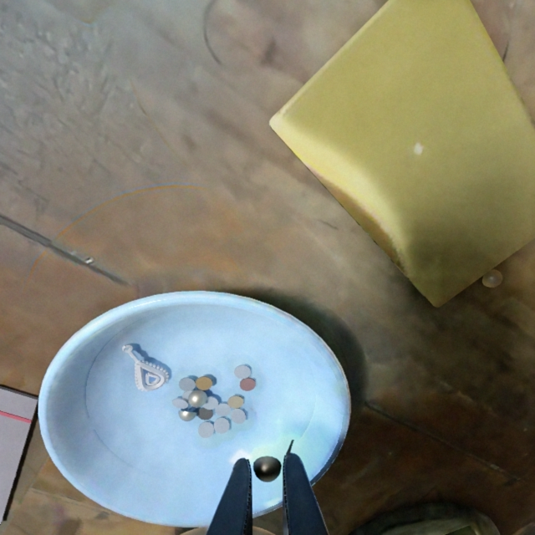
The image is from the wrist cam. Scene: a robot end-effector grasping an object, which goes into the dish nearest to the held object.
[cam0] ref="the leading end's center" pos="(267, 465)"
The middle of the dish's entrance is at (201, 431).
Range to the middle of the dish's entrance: 11.0 cm
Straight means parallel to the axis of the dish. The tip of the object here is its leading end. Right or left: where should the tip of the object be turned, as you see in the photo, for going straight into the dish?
left
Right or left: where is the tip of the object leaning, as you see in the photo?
right
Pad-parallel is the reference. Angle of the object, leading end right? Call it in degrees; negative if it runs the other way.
-1
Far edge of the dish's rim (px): (205, 523)
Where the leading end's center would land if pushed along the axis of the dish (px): (264, 436)
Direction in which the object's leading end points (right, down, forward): [0.01, -0.40, 0.92]
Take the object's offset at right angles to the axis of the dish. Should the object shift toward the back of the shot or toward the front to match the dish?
Toward the front
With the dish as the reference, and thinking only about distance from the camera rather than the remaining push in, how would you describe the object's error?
Further from the camera than the target
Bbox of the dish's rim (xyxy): [47, 304, 341, 522]
